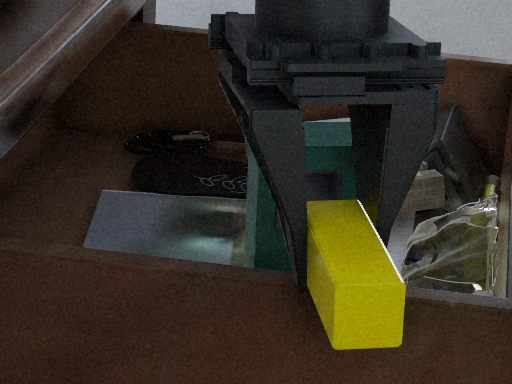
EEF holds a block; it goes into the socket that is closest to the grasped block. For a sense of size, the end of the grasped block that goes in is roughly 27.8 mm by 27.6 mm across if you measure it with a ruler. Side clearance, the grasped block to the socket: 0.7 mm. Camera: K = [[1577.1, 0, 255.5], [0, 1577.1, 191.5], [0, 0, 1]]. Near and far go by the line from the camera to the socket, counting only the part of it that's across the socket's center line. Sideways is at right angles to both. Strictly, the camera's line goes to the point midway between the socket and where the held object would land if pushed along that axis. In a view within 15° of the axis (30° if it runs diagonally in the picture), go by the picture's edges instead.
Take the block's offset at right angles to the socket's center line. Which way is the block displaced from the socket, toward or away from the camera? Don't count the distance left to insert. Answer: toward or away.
toward

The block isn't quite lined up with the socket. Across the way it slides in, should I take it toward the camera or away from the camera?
away
